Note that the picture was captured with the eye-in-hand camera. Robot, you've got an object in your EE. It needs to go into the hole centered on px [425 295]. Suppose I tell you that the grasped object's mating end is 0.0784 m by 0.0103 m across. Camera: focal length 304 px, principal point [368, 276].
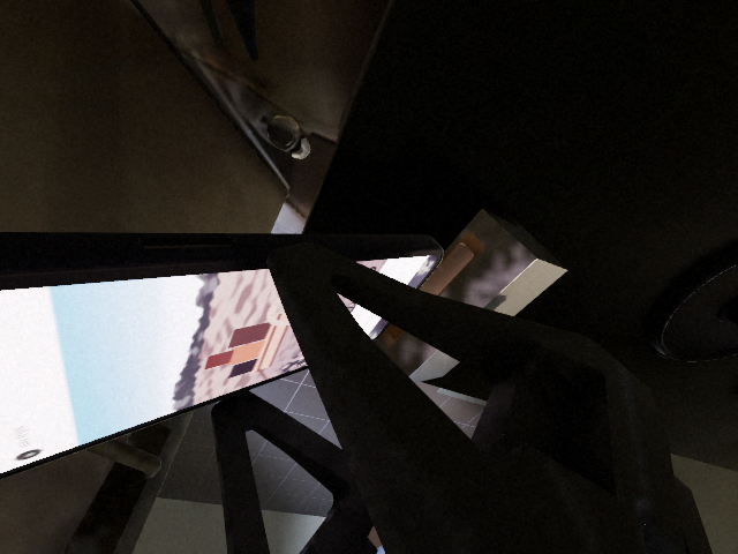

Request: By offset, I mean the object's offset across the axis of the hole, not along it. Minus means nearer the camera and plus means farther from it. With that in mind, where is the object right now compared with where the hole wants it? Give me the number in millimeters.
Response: -12.7 mm
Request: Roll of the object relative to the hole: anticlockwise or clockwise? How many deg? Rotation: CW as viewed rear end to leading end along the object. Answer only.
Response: 1° clockwise
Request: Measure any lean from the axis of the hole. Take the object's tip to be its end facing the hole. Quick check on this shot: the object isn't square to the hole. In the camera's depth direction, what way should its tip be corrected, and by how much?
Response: Toward the camera, 2°
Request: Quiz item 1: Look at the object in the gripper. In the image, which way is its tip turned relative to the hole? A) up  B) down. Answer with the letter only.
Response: A
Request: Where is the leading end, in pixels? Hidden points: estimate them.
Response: [403, 296]
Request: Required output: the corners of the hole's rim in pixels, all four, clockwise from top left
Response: [461, 240], [475, 255], [393, 341], [385, 326]
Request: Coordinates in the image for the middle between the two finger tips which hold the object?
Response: [250, 339]
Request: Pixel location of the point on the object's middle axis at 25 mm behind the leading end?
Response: [370, 303]
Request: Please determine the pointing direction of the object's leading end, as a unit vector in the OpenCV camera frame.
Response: [0.71, -0.10, 0.70]
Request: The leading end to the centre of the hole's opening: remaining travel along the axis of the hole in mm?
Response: 35.8 mm
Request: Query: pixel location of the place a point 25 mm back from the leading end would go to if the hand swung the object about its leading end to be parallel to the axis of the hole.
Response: [369, 293]
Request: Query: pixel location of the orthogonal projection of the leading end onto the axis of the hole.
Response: [386, 291]
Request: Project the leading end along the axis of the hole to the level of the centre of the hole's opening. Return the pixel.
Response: [441, 299]
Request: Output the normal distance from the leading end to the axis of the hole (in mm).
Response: 12.8
